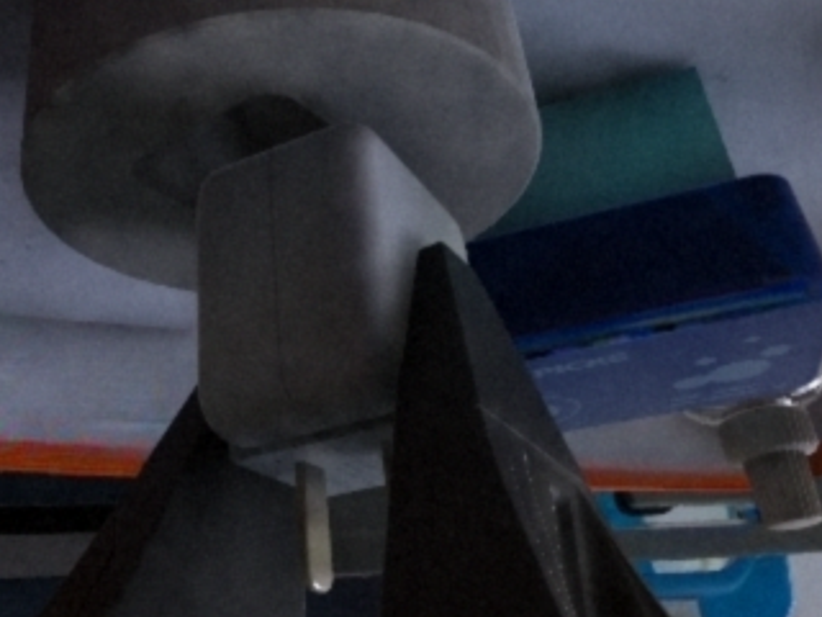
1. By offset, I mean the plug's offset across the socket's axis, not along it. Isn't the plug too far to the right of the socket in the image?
Yes
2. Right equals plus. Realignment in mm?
-7.7 mm
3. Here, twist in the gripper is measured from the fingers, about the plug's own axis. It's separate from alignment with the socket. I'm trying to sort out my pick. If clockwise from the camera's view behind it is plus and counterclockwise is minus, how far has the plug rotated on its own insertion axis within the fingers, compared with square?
8°
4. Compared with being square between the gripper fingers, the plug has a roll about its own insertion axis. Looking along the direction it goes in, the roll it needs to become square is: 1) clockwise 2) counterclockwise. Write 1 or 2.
2
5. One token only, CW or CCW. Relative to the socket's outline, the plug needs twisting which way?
CCW
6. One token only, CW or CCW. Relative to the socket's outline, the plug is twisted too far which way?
CW
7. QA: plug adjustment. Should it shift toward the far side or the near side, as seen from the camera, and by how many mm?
Far side, 2.8 mm
